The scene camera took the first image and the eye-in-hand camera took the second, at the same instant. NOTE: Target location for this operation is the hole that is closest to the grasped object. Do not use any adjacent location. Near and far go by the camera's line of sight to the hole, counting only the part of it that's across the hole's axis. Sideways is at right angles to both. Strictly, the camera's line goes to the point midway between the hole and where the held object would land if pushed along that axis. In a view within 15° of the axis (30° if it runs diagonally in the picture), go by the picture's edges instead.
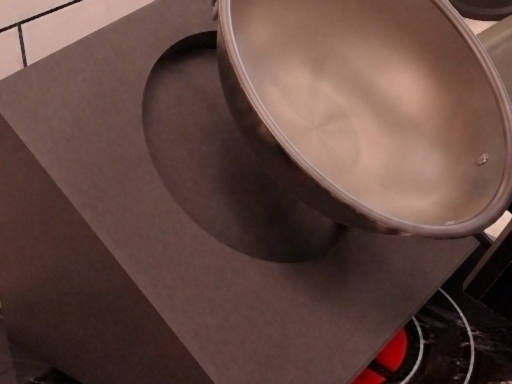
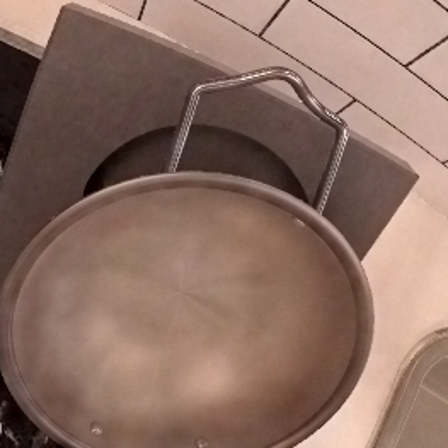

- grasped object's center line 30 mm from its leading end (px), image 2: [186, 353]
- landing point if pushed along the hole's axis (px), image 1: [275, 161]
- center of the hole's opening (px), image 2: [193, 240]
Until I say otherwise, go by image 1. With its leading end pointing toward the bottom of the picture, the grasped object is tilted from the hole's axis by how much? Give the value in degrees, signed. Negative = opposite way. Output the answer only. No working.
1
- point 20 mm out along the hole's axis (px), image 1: [296, 109]
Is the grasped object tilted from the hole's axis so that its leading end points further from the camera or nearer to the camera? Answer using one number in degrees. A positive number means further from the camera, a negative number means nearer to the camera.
-5
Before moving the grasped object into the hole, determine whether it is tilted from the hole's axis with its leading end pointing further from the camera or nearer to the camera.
nearer
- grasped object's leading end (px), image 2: [181, 290]
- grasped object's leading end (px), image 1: [312, 129]
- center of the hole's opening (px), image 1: [260, 142]
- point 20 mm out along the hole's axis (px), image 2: [192, 271]
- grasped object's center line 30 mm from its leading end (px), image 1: [378, 70]
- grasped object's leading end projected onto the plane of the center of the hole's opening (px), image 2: [183, 258]
